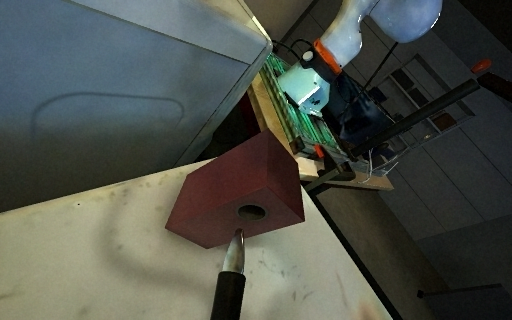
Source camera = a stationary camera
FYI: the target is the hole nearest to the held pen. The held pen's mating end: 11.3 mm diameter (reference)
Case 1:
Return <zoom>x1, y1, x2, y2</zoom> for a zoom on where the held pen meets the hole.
<zoom>140, 150, 310, 320</zoom>
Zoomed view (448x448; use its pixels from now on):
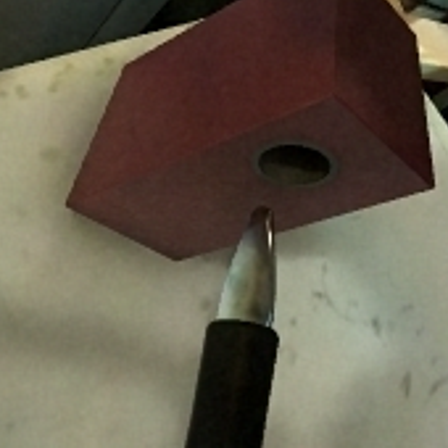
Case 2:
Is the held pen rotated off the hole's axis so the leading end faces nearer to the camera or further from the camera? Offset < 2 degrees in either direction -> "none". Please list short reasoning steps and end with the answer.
Leading end at (263, 209)
30 mm back along its center line: (229, 417)
If it were straight, that would be at (236, 416)
The difference has a component of 2.6 px further from the camera
At about 1.4 px/mm, that's 2.6 / 1.4 = 1.9 mm
Its rear end leans asin(1.9 / 30) = 4° that way, so its leading end points nearer to the camera
Answer: Nearer
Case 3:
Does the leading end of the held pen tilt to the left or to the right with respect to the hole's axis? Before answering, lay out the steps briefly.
Leading end at (263, 209)
30 mm back along its center line: (229, 417)
If it were straight, that would be at (236, 416)
The difference has a component of 6.8 px to the left
At about 7.26 px/mm, that's 6.8 / 7.26 = 0.9 mm
Its rear end leans asin(0.9 / 30) = 2° that way, so its leading end points to the right
Answer: Right
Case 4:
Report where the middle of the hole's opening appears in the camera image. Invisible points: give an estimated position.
(294, 165)
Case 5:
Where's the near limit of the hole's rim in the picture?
(297, 145)
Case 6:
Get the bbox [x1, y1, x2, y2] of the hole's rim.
[258, 145, 330, 184]
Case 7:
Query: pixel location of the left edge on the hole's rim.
(257, 161)
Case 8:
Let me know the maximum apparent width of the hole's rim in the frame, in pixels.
73 px
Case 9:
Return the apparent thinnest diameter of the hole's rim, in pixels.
39 px
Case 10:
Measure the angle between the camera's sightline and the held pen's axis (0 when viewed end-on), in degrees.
67 degrees
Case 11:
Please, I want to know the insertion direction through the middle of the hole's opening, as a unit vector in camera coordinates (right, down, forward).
[0.07, -0.69, 0.72]
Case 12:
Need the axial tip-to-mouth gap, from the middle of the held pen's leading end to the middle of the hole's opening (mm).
8.3 mm
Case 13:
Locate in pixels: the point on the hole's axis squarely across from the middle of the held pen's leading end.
(290, 207)
